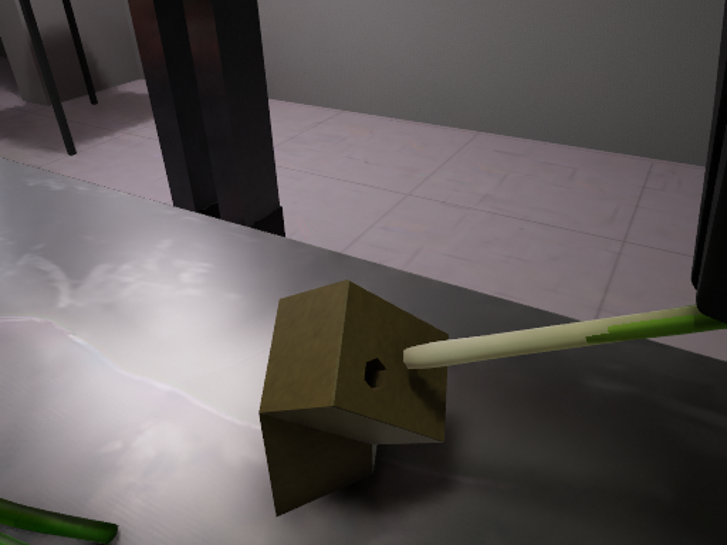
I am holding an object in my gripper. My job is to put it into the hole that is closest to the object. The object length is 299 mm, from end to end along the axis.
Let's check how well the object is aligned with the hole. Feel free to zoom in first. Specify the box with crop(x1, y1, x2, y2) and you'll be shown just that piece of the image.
crop(310, 300, 500, 490)
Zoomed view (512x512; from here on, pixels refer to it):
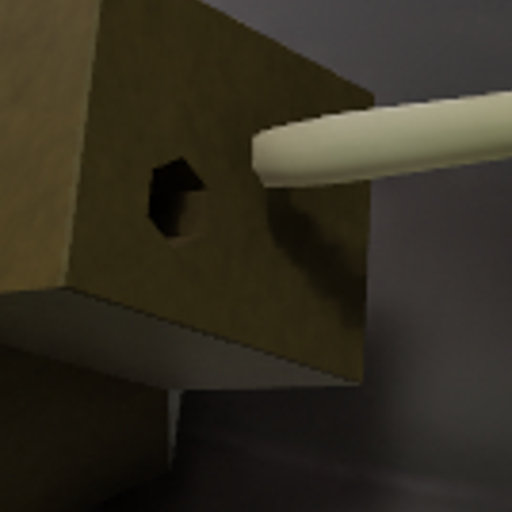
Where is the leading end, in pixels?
[255, 160]
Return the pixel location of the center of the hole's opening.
[178, 202]
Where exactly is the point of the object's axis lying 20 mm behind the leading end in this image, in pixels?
[448, 132]
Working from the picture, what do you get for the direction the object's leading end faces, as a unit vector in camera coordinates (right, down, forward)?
[-0.84, 0.20, 0.51]
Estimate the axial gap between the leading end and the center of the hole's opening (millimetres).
3 mm
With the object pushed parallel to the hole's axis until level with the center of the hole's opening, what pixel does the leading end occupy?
[231, 163]
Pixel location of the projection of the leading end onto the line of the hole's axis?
[202, 199]
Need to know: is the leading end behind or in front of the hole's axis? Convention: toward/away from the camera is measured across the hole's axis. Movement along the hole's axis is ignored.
behind
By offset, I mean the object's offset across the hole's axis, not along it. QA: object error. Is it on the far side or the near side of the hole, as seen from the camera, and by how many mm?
Far side, 9 mm
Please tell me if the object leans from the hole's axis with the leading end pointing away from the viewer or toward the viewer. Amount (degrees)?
toward, 10°
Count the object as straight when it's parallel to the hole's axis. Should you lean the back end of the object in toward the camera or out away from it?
toward
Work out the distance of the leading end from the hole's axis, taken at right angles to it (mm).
9 mm
